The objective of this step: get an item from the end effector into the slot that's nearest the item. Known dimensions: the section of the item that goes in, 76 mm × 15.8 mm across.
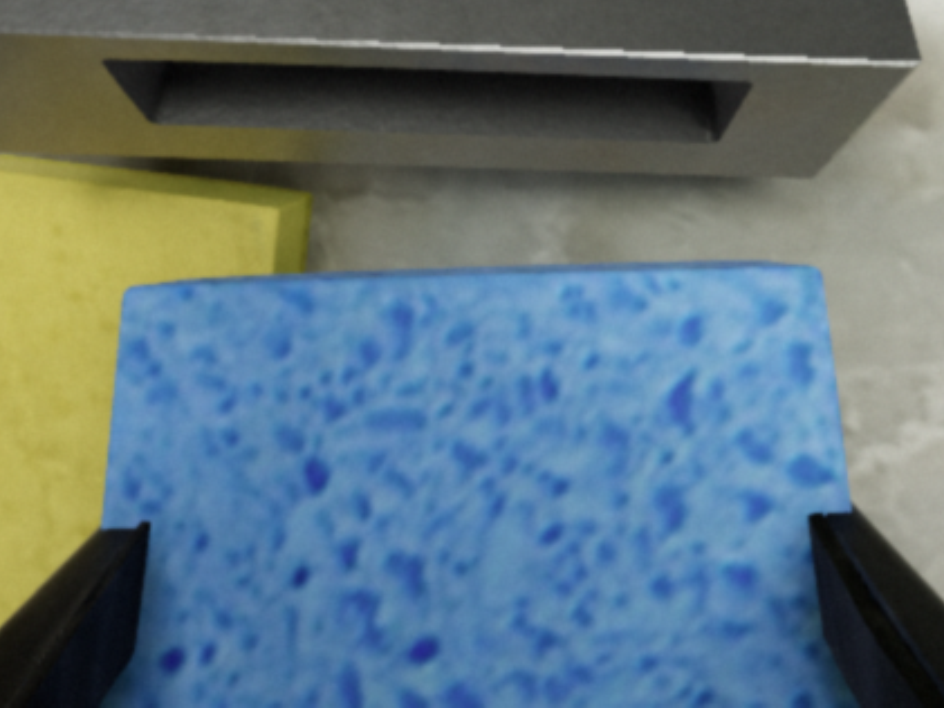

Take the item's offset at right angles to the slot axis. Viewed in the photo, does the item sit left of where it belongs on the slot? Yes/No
No
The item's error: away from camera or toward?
Away from the camera.
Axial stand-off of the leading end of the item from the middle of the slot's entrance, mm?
20.3 mm
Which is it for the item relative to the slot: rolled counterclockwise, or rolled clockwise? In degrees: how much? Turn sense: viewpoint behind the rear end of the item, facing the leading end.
0.0°
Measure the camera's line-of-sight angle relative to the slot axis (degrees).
62.5
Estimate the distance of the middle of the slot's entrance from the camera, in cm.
10.6 cm
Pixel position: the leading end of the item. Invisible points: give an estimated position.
(477, 266)
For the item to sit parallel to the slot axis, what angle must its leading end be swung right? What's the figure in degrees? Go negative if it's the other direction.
4.2
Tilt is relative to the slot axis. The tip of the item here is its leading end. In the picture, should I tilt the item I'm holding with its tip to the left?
No
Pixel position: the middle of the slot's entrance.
(432, 103)
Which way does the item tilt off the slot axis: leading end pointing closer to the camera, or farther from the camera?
Closer
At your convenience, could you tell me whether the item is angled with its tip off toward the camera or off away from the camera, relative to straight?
Toward
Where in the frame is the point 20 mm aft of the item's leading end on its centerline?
(481, 451)
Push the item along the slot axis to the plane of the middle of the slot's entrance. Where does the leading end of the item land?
(484, 111)
